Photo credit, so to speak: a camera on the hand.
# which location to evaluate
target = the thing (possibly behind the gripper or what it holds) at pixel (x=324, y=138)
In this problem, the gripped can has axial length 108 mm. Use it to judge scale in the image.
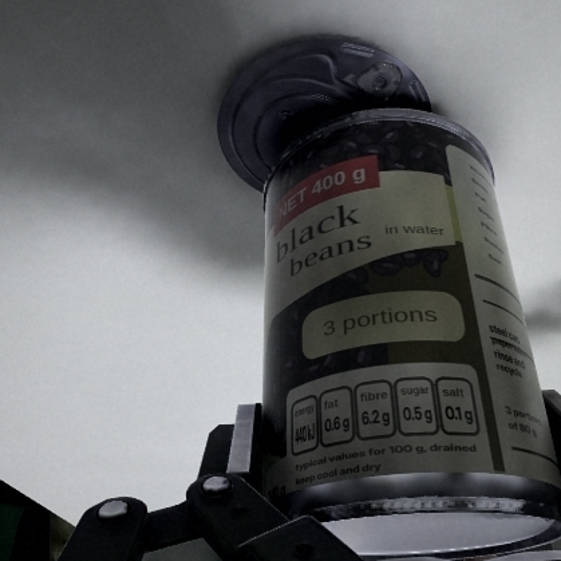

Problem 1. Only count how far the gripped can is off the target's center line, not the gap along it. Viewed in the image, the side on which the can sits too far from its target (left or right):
Right
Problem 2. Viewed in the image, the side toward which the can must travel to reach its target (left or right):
Left
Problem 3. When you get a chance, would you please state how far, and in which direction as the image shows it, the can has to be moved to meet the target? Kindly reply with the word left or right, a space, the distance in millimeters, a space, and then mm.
left 15.2 mm
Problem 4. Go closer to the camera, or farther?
Closer.
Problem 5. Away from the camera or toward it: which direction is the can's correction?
Toward the camera.
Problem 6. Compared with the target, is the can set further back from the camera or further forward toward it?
Further back
